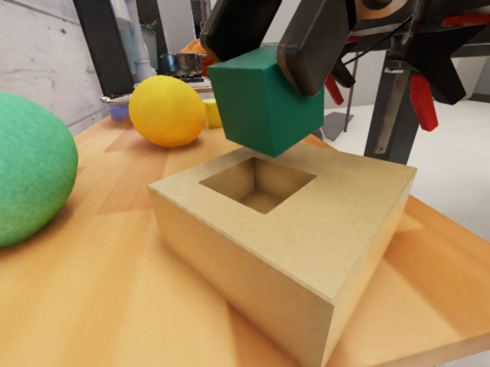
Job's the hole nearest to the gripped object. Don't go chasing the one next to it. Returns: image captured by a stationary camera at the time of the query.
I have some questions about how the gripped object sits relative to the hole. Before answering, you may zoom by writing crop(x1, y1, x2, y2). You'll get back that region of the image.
crop(120, 0, 410, 290)
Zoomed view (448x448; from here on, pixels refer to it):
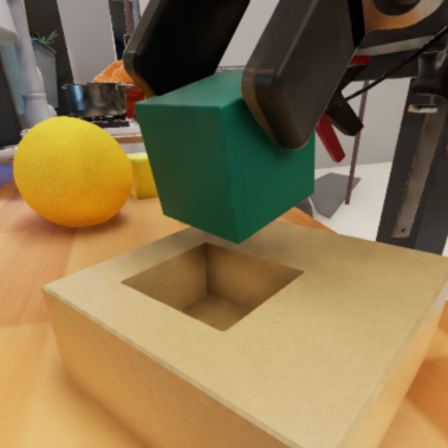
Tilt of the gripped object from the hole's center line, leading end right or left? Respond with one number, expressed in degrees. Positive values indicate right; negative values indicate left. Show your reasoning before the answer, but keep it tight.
Leading end at (236,205)
20 mm back along its center line: (226,128)
If it were straight, that would be at (237,124)
The difference has a component of 11.7 px left
At about 4.19 px/mm, that's 11.7 / 4.19 = 2.8 mm
Its top leans asin(2.8 / 20) = 8° that way, so its leading end points right
=> +8
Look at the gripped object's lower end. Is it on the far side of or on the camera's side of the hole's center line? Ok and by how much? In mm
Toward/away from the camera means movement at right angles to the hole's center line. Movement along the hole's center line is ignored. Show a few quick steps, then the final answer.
Leading end at (236,205), hole at (212,276)
Gap along the axis ≈ 11.8 mm
Pushed straight in, it lands at (235,245)
Its miss has a component of 30.8 px away from the camera
Scale that way ≈ 1.59 px/mm
Offset = 30.8 / 1.59 = 19.4 mm
=> Far side, 19.4 mm
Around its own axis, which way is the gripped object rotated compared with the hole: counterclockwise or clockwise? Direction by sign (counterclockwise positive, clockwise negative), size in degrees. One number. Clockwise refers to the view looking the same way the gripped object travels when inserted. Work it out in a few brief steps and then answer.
Across its leading end, its midline runs from (196,229) to (271,183)
Matched to the hole, that would run from (201,231) to (265,182)
So it's rolled about 8° clockwise
=> -8
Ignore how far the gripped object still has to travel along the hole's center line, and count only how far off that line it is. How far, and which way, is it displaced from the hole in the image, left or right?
5.9 mm right
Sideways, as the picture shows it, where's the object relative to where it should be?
Too far right
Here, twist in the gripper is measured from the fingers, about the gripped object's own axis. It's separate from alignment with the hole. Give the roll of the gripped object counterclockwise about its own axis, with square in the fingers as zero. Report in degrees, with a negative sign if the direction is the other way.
-6
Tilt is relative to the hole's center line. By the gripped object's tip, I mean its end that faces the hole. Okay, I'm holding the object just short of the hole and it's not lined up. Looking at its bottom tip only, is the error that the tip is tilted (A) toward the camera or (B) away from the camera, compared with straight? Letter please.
B
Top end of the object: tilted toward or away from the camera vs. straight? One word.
toward
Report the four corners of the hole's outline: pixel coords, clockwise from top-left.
(119,282), (205,242), (305,271), (223,332)
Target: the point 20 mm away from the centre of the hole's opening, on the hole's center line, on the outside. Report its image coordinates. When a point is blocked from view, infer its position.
(211,193)
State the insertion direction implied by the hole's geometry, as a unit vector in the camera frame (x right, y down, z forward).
[0.04, 0.88, 0.48]
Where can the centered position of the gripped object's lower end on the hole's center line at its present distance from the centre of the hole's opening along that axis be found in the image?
(211,230)
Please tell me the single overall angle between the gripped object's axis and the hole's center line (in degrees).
13°
